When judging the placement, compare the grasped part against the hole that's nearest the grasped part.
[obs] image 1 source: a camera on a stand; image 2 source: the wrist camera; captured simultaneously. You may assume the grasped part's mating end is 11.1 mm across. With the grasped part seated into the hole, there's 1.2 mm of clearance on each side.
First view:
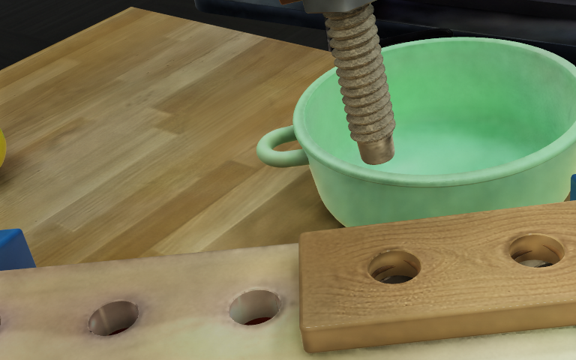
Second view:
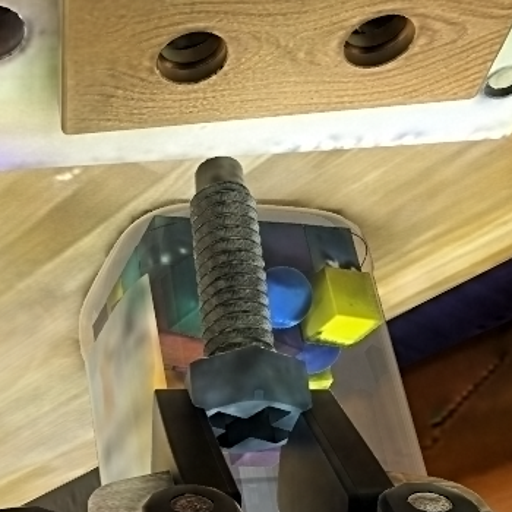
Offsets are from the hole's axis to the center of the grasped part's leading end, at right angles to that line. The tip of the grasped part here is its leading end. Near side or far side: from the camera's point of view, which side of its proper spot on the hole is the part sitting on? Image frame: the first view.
Far side

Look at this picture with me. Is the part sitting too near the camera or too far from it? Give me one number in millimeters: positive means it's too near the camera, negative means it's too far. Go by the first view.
-5 mm

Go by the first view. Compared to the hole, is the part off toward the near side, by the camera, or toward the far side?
Toward the far side, 5 mm.

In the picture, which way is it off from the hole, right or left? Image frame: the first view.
left

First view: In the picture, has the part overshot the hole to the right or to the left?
It has overshot to the left.

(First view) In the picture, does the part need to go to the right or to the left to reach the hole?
It needs to go to the right.

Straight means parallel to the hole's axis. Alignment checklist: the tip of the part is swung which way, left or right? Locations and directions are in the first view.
right

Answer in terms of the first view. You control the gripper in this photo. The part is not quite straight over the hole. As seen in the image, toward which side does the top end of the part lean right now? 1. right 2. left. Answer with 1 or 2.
2

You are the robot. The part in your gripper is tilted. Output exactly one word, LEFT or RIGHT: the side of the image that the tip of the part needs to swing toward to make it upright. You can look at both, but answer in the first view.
LEFT

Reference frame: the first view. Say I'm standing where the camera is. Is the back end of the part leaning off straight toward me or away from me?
Away

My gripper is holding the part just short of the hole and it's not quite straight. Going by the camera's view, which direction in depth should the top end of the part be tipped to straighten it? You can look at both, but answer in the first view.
Toward the camera

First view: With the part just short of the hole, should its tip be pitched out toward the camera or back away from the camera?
Back away from the camera
